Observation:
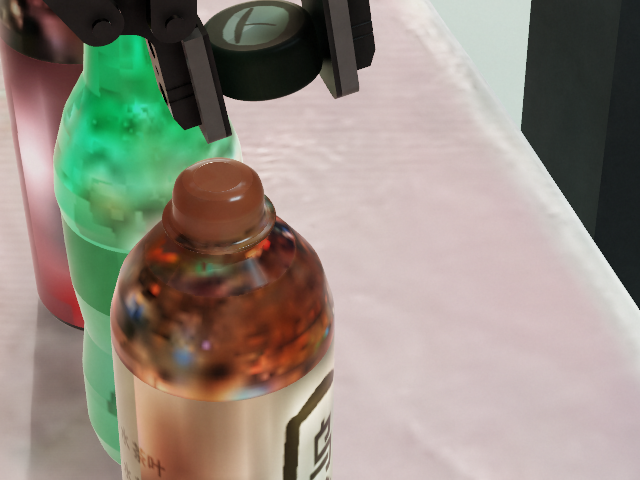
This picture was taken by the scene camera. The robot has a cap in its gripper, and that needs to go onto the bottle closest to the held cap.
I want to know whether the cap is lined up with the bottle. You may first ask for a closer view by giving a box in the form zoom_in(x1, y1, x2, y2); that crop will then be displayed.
zoom_in(110, 0, 430, 320)
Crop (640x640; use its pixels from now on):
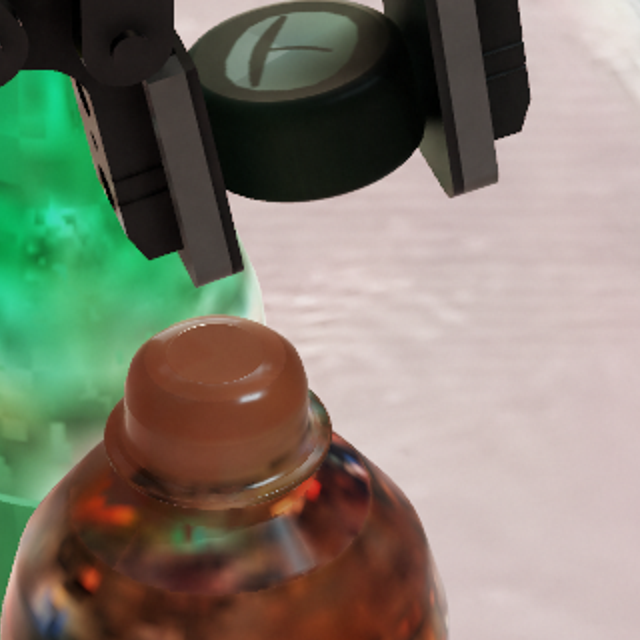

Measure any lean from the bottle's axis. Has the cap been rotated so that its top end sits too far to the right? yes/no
no
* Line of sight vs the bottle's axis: 52°
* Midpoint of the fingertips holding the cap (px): [319, 162]
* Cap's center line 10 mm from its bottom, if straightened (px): [313, 85]

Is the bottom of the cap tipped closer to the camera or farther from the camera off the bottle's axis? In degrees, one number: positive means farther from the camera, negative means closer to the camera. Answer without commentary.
-2

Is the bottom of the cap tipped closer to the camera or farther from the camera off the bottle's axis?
Closer

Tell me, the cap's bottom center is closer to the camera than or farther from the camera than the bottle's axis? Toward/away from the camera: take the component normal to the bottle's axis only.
Closer

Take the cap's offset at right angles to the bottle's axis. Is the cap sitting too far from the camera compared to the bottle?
No
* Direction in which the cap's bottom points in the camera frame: [0.17, 0.78, 0.60]
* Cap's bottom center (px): [314, 147]
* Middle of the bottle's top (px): [214, 353]
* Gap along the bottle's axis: 36 mm

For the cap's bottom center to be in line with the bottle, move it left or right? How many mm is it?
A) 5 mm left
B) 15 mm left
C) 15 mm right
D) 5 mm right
B

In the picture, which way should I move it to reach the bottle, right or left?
left
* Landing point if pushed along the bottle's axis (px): [319, 361]
